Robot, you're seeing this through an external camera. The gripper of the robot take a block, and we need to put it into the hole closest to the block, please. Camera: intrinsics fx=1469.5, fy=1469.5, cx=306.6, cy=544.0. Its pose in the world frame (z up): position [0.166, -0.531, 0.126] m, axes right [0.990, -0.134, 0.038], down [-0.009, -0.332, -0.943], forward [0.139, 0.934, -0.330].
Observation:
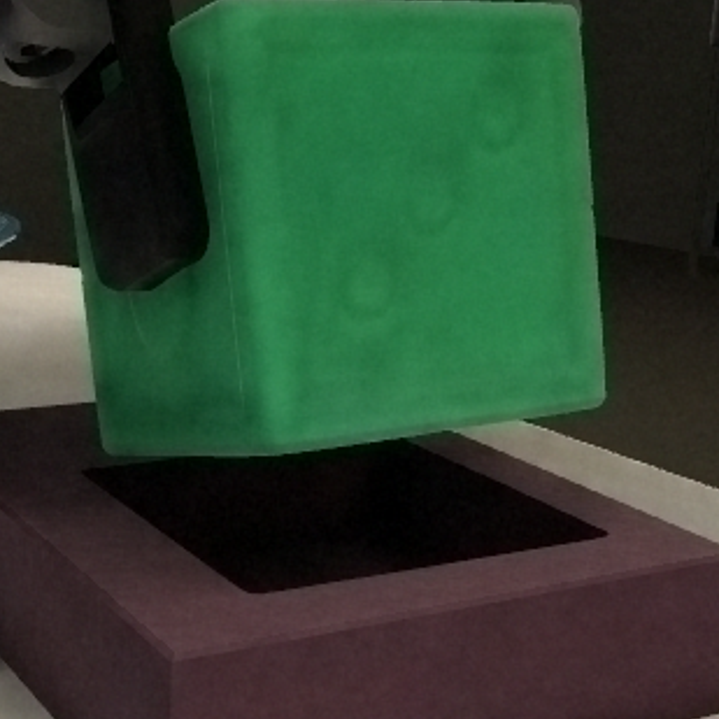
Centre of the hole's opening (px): (334, 501)
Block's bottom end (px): (343, 433)
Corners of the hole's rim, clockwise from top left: (75, 469), (393, 433), (617, 535), (249, 596)
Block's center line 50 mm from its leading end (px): (303, 74)
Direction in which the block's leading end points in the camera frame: [0.11, 0.99, 0.13]
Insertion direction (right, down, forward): [-0.04, 0.94, 0.33]
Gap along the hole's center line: 10.2 mm
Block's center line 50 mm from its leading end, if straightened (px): (360, 65)
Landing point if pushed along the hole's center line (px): (340, 501)
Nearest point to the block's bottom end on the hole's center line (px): (337, 433)

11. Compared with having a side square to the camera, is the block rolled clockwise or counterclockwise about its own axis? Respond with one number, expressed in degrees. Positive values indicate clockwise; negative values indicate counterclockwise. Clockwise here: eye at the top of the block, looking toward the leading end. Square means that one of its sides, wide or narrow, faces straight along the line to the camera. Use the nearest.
-31

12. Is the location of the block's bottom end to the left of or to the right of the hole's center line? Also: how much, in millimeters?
Right, 0.9 mm

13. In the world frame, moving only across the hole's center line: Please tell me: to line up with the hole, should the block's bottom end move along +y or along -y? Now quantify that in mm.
+y, 0.1 mm

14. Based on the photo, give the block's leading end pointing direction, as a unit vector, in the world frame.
[0.12, -0.22, -0.97]

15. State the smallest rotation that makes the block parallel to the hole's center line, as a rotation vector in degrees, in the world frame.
[13, 7, 0]

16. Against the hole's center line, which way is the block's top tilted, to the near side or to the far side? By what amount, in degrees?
Far side, 12°

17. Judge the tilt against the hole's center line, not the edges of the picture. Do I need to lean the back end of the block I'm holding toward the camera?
Yes.

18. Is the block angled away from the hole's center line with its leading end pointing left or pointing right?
Right

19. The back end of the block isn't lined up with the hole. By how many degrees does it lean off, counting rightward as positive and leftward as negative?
-9°

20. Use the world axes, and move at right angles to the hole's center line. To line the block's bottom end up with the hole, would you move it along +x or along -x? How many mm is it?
-x, 0.8 mm

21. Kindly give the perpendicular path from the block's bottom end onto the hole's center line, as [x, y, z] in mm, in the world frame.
[-0.8, 0.1, 0.0]
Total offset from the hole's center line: 0.9 mm
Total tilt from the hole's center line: 15°
